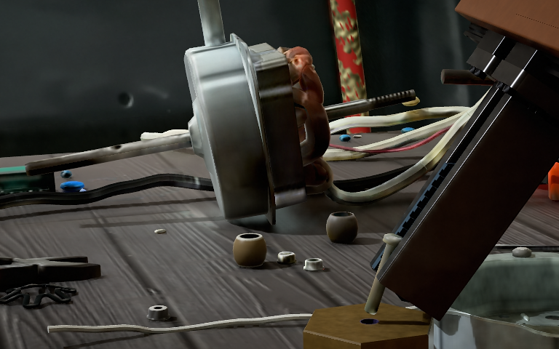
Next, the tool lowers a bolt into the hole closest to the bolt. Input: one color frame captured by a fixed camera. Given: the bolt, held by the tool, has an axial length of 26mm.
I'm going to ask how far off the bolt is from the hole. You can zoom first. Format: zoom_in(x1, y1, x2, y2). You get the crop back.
zoom_in(300, 199, 450, 349)
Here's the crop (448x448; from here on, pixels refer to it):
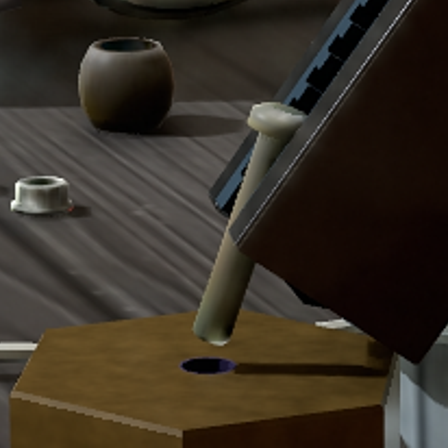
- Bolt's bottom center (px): (209, 339)
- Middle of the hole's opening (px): (208, 365)
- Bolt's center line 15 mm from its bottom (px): (254, 207)
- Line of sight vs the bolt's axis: 76.3°
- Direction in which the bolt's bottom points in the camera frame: [-0.30, 0.94, 0.16]
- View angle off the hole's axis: 72.8°
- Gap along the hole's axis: 3 mm
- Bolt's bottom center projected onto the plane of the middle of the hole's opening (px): (209, 366)
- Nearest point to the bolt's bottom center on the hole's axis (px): (207, 338)

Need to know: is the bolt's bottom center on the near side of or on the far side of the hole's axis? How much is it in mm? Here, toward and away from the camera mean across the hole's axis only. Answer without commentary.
0 mm

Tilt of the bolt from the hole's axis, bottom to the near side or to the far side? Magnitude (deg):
Near side, 2.4°

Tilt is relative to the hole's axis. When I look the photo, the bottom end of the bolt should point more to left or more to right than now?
right
